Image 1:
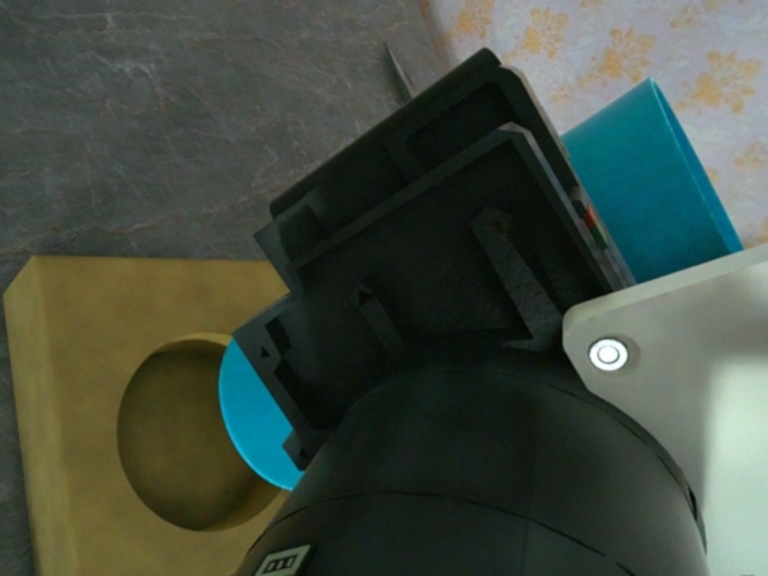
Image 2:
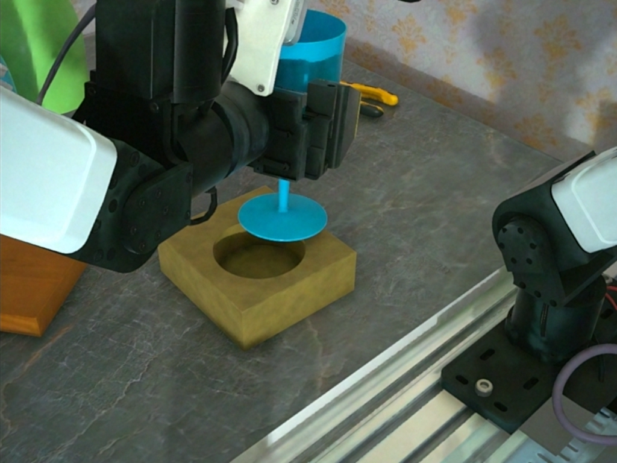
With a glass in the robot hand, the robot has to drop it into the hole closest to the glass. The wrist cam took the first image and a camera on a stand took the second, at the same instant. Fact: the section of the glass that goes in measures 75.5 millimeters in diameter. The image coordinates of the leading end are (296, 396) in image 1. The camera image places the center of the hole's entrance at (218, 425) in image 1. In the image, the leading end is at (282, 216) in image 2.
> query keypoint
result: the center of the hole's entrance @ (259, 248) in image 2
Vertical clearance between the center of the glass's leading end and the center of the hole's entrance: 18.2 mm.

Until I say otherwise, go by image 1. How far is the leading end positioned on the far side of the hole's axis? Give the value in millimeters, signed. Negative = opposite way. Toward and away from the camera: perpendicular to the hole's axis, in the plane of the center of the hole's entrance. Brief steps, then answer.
Image 1: leading end at (296, 396), hole at (218, 425)
Image 2: leading end at (282, 216), hole at (259, 248)
Let g be the gap along the axis, d the offset away from image 1's camera, and s the offset downward in image 1
s ≈ -0.6 mm
In image 1 it looks 33.2 mm out along the axis: 0.5 g + 0.87 d = 33.2
In image 2 it looks 25.9 mm out along the axis: 0.78 g + 0.41 d - 0.47 s = 25.9
Solving: g = 18.3 mm, d = 27.6 mm
Answer: +27.6
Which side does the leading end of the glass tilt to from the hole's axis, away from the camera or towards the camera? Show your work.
Leading end at (296, 396)
50 mm back along its center line: (384, 361)
If it were straight, that would be at (378, 368)
The difference has a component of 8.3 px away from the camera
At about 1.84 px/mm, that's 8.3 / 1.84 = 4.5 mm
Its tail end leans asin(4.5 / 50) = 5° that way, so its leading end points towards the camera
Answer: Towards
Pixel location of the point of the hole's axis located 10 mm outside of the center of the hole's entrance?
(230, 421)
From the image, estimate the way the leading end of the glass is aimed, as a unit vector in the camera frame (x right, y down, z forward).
[-0.74, 0.37, 0.56]
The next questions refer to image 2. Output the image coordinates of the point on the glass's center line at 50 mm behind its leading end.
(285, 164)
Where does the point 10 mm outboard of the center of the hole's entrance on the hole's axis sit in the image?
(259, 238)
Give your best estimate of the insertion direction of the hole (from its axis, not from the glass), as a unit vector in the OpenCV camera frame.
[-0.01, 0.79, 0.61]
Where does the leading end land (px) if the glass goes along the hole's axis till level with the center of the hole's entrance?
(282, 233)
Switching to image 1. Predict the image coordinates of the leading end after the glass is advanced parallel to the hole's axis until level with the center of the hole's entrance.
(272, 405)
